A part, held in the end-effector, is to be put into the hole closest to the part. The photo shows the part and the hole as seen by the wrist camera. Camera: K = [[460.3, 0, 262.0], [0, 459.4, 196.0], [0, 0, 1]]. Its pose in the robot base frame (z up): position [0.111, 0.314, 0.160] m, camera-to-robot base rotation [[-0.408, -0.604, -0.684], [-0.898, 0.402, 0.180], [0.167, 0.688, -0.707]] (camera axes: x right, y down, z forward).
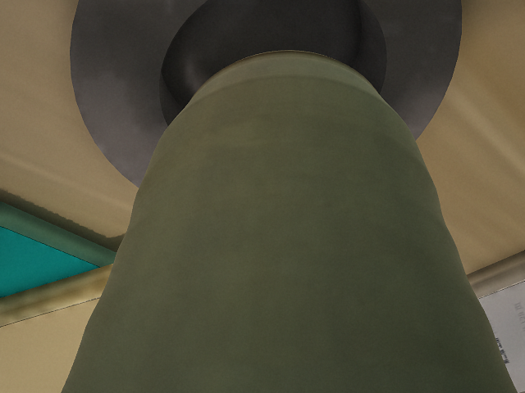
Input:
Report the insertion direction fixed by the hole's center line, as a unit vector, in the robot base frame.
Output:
[0.00, 0.00, -1.00]
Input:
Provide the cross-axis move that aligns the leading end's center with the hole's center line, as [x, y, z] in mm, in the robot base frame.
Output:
[6.5, -3.5, 0.0]
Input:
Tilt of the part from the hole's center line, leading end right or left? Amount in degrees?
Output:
11° right
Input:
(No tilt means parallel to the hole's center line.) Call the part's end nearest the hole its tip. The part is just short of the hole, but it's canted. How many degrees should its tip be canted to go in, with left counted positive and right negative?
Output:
+11°
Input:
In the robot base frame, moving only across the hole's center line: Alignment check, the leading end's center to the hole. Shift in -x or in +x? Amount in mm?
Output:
6.5 mm +x
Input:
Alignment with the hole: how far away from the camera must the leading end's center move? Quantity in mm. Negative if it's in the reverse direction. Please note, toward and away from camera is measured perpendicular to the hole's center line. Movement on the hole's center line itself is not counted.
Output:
-6.9
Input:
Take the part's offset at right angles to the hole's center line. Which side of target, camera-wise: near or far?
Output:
Far.
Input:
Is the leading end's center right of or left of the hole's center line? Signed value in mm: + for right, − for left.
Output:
-2.6
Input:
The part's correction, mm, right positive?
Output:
2.6 mm
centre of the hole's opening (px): (275, 89)
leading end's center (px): (282, 137)
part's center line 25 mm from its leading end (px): (283, 192)
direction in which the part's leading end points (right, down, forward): [0.03, -0.71, 0.71]
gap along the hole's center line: 15.8 mm
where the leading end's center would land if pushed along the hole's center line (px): (273, 109)
